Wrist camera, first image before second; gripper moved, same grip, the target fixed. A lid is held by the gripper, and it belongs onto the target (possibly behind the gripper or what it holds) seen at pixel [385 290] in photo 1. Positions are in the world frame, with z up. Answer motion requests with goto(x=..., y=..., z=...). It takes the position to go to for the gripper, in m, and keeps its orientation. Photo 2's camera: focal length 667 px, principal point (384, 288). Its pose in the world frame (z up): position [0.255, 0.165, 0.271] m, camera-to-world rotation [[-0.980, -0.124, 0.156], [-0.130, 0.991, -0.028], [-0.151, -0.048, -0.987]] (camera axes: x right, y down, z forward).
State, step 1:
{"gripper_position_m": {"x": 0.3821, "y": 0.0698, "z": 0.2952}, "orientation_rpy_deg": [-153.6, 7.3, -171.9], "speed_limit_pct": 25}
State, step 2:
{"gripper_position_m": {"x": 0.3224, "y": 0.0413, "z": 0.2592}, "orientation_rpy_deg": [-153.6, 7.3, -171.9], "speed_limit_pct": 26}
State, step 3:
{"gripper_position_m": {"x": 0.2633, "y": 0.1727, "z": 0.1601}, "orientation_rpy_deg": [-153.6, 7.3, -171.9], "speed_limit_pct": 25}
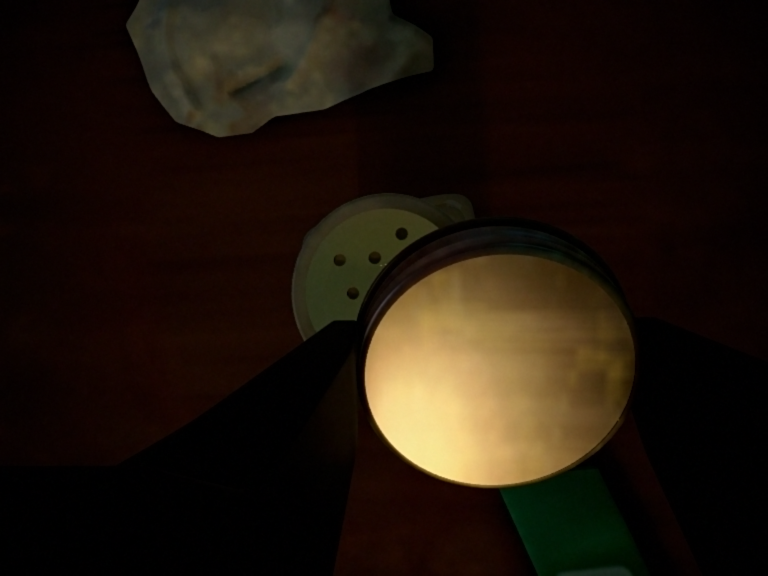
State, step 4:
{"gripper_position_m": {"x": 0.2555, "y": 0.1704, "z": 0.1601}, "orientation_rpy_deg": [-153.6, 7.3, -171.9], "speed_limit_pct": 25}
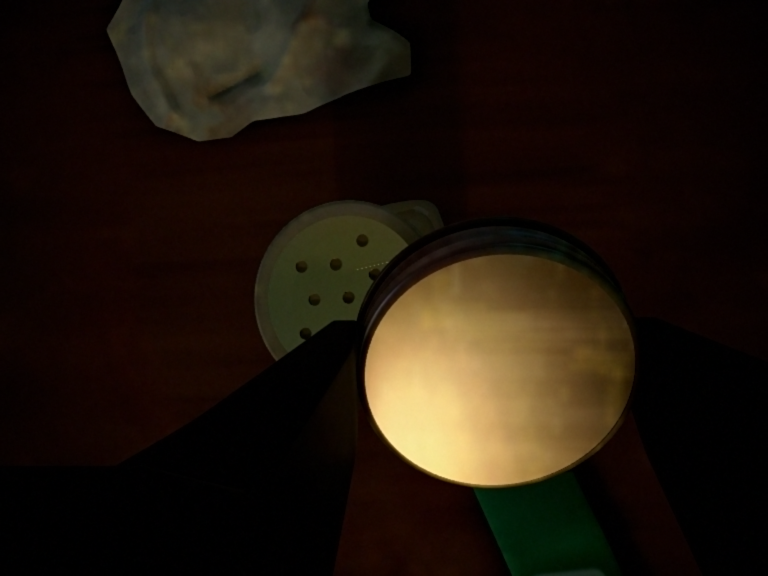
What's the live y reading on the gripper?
0.1704 m
